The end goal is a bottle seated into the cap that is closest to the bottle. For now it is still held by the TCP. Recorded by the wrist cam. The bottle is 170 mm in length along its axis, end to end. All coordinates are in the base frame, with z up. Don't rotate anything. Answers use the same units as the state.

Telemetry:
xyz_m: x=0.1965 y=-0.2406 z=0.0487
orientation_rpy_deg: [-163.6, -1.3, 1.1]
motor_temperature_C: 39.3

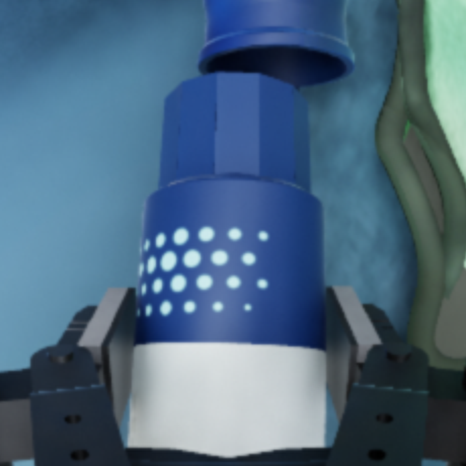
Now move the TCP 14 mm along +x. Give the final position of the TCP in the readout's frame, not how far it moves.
x=0.2105 y=-0.2406 z=0.0487
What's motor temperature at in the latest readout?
39.3 C
